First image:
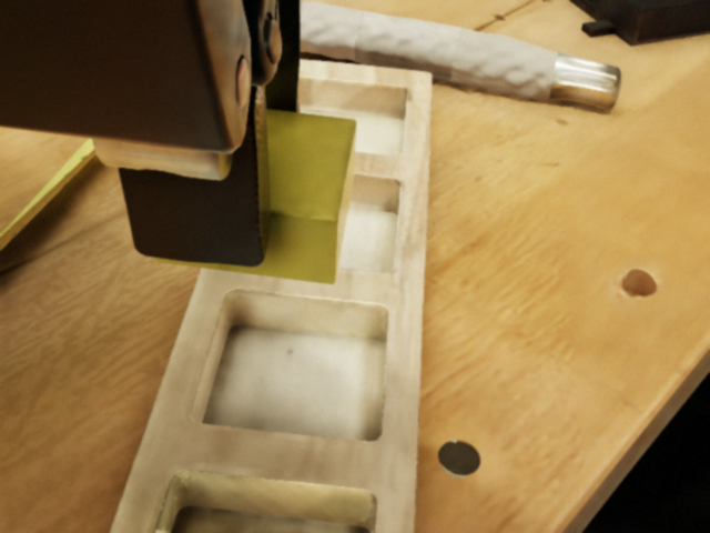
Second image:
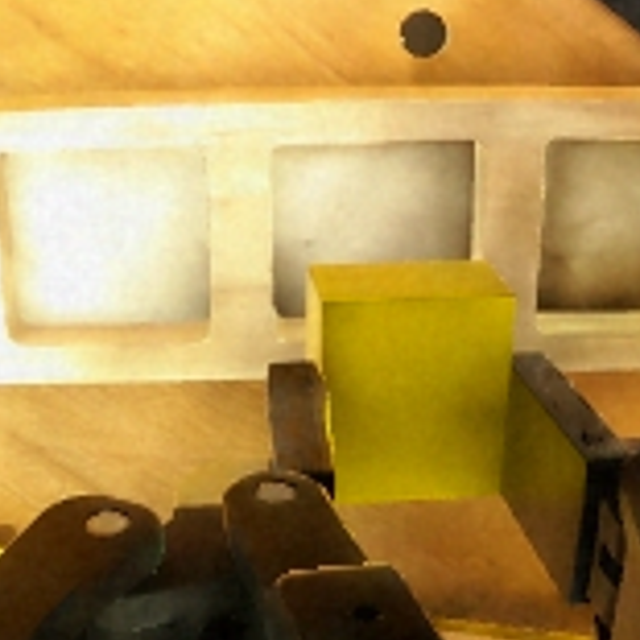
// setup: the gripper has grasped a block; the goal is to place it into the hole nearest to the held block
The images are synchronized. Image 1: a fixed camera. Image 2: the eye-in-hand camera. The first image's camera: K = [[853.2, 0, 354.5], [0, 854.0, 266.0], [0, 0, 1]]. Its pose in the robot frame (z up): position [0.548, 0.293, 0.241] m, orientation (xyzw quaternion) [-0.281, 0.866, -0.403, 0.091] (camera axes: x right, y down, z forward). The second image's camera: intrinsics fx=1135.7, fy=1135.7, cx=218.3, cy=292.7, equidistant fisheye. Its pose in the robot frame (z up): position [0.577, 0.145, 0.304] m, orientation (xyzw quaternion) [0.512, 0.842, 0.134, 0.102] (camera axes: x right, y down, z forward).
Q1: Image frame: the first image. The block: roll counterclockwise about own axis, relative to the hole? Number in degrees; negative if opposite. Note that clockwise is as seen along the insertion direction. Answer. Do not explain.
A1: -1
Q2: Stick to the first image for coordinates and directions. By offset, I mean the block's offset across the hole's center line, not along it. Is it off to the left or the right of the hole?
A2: left
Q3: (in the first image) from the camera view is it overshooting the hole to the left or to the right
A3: to the left
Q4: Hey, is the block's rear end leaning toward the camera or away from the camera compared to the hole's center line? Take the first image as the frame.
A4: Toward
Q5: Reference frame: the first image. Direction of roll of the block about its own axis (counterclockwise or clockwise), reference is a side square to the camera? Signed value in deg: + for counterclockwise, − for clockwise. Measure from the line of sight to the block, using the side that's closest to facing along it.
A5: -11
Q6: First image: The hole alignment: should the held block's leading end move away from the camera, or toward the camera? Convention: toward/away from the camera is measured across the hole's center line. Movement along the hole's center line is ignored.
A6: Toward
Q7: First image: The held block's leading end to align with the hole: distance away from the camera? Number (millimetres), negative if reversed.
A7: -2
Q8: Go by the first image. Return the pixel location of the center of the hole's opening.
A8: x=297, y=359
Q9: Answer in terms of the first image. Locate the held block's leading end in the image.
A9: x=259, y=221
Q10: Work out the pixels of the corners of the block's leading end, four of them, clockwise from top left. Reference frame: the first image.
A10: x=191, y=163, x=353, y=184, x=335, y=286, x=153, y=263
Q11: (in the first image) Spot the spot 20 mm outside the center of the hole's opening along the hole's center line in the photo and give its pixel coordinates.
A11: x=299, y=291
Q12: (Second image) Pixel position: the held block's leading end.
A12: x=395, y=360
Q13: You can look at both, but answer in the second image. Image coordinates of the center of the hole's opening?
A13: x=377, y=243
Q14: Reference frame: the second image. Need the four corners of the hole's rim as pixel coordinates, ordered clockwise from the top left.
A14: x=267, y=143, x=484, y=139, x=478, y=337, x=272, y=343
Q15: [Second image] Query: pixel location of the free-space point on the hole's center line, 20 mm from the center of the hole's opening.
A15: x=388, y=277
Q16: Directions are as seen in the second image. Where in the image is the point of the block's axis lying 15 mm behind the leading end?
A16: x=415, y=399
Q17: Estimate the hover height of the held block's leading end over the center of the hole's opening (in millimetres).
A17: 36 mm
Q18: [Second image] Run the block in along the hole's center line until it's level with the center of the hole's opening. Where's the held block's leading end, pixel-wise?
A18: x=374, y=285
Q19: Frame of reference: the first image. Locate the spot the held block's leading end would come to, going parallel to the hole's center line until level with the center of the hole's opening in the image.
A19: x=260, y=353
